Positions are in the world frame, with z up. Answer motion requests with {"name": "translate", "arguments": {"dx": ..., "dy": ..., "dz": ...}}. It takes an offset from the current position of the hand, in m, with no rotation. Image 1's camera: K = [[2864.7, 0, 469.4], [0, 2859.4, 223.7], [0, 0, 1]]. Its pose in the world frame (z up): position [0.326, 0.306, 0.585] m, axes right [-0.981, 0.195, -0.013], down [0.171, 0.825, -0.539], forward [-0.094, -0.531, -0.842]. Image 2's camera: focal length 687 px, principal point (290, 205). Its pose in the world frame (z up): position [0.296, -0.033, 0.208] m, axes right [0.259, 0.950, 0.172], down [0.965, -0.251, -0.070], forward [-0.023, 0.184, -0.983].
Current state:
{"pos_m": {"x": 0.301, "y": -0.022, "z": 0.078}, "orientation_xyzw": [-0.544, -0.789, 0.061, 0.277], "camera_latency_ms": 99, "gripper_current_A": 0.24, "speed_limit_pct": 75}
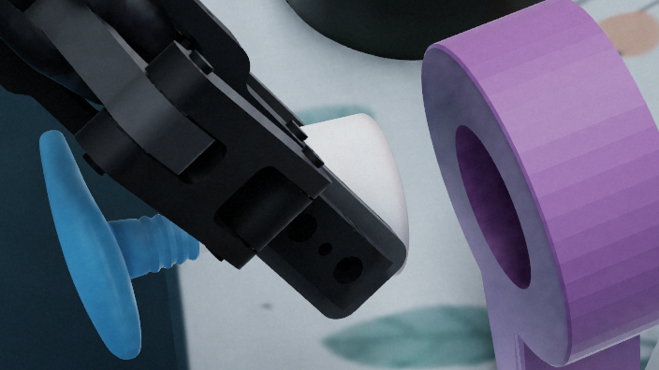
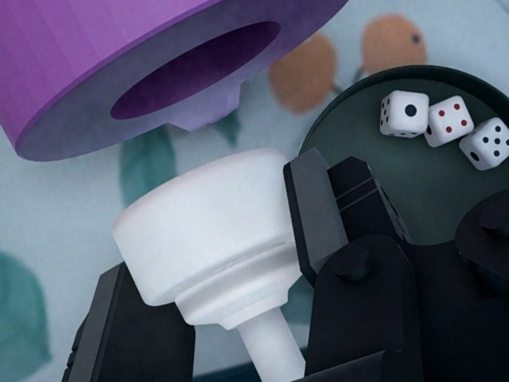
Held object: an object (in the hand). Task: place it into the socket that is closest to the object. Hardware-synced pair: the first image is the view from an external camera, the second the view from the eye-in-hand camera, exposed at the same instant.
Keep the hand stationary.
{"name": "translate", "arguments": {"dx": 0.000, "dy": 0.000, "dz": 0.000}}

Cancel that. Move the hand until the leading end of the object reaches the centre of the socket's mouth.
{"name": "translate", "arguments": {"dx": -0.023, "dy": 0.006, "dz": -0.004}}
